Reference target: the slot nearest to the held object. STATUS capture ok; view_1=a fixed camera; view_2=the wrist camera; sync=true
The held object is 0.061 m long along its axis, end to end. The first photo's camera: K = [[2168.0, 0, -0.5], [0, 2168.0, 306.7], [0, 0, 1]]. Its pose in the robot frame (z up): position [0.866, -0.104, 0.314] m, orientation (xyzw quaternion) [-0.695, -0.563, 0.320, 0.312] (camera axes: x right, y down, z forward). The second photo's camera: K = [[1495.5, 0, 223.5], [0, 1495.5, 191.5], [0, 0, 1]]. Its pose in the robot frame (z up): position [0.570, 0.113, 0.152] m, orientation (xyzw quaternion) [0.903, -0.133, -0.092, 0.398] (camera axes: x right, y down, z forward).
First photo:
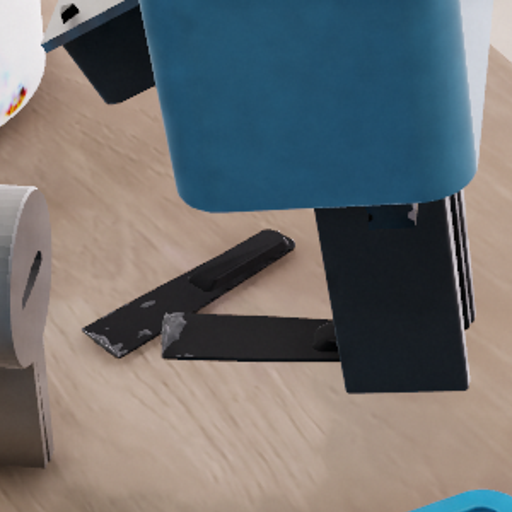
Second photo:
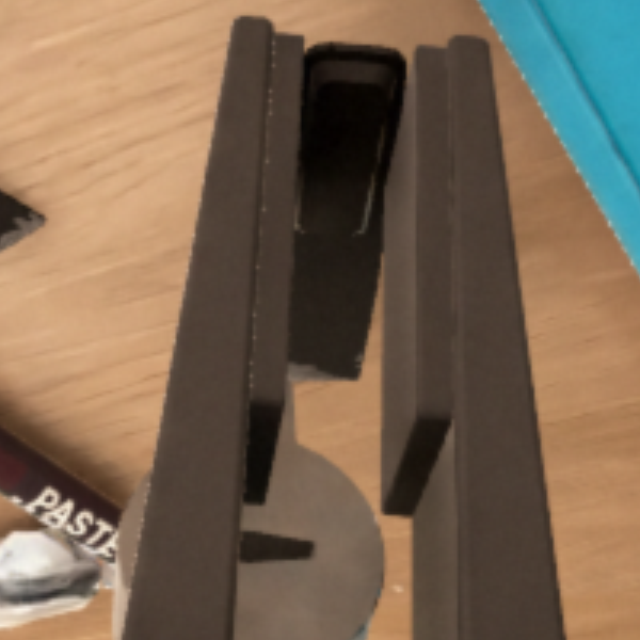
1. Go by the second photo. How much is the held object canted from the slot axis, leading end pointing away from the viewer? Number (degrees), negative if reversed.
3

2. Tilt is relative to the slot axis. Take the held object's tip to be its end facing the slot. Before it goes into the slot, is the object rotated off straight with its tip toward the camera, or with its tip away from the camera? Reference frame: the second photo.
It's rotated with its tip away from the camera.

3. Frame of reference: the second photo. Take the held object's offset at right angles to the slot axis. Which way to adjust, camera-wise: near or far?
Near.

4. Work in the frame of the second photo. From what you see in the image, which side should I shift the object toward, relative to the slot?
The left

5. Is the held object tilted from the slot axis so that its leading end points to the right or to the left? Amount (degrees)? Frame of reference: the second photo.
0°

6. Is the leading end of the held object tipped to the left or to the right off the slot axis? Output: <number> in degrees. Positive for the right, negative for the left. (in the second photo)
0
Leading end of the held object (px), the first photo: (159, 334)
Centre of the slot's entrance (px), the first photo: (31, 278)
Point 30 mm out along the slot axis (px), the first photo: (176, 287)
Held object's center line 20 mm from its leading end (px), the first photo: (257, 337)
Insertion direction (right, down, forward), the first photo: [-0.97, -0.07, 0.24]
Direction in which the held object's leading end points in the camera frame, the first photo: [-0.97, -0.02, 0.26]
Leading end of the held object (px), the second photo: (299, 381)
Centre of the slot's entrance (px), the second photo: (251, 546)
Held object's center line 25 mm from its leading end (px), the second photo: (320, 267)
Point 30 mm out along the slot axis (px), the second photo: (273, 429)
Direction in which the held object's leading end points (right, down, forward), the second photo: [-0.06, 0.63, 0.78]
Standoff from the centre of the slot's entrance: 26.7 mm
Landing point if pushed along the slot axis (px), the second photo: (278, 487)
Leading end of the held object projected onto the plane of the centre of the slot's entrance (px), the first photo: (32, 325)

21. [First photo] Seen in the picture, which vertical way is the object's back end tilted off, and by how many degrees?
Up, 3°

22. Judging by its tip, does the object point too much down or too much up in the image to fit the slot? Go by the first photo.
down
